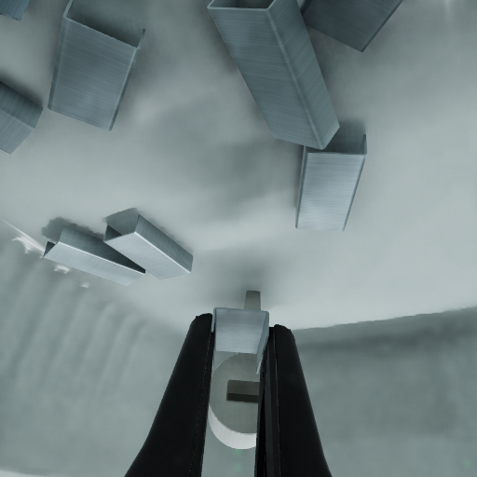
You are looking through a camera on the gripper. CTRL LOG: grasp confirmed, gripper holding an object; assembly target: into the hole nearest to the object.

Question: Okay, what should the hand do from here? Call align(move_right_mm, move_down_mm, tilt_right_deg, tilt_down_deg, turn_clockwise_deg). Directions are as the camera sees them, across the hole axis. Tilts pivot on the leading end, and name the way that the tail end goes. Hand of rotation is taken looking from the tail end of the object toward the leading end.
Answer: align(5.3, 2.4, 1, 0, 0)
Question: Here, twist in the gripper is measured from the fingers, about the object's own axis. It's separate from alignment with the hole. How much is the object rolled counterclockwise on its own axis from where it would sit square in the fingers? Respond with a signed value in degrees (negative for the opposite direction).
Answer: 0
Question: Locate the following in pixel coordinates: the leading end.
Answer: [235, 361]
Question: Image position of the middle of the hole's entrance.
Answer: [247, 391]
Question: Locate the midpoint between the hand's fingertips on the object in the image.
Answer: [238, 332]
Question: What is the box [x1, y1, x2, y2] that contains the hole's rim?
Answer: [226, 379, 269, 404]
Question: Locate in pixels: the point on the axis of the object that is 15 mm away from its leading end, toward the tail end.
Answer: [237, 342]
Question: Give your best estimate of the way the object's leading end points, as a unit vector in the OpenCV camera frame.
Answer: [-0.05, 0.53, 0.84]
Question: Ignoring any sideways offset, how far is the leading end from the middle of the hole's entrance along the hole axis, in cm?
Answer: Unclear from nearly end-on: roughly 1.60 to 3.30 cm. A side view would help.
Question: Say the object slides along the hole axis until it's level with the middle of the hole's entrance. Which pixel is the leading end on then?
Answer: [231, 383]
